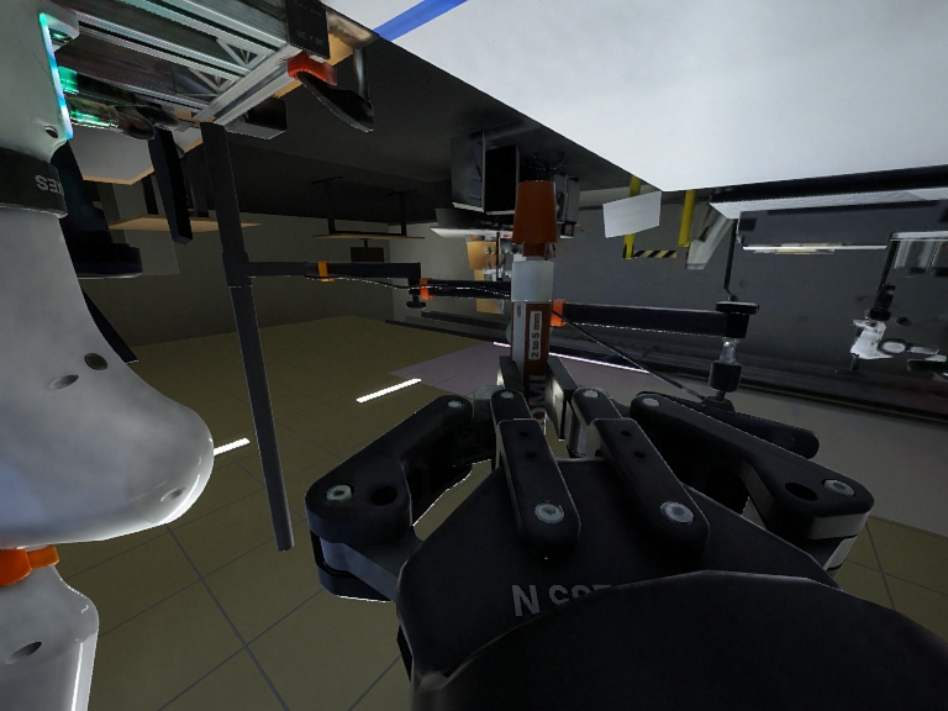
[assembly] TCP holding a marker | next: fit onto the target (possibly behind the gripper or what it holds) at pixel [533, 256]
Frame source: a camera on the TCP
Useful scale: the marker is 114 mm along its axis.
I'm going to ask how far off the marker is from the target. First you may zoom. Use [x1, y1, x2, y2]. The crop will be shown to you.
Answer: [460, 230, 590, 360]
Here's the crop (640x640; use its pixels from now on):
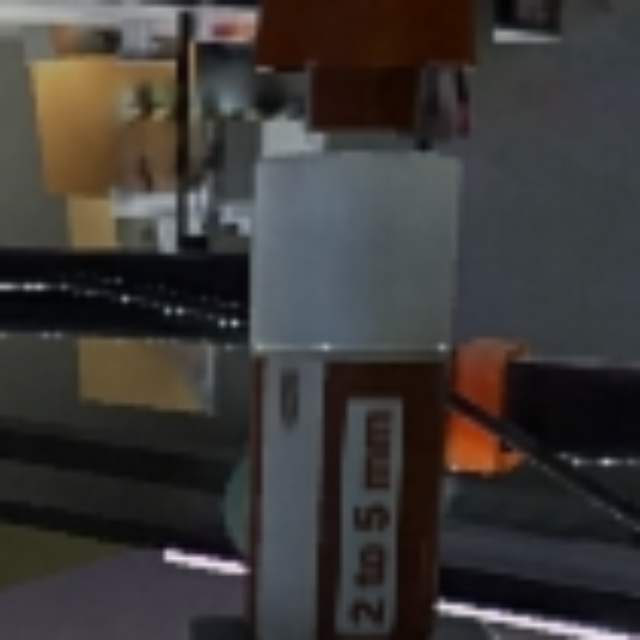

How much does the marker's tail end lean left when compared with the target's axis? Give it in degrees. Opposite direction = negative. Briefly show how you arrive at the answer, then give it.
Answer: Leading end at (357, 158)
30 mm back along its center line: (344, 496)
If it were straight, that would be at (345, 492)
The difference has a component of 1.2 px left
At about 11.08 px/mm, that's 1.2 / 11.08 = 0.1 mm
Its tail end leans asin(0.1 / 30) = 0° that way
Answer: 0
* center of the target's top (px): (362, 131)
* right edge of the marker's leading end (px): (461, 158)
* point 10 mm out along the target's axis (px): (358, 251)
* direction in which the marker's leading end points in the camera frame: [0.01, -0.98, -0.18]
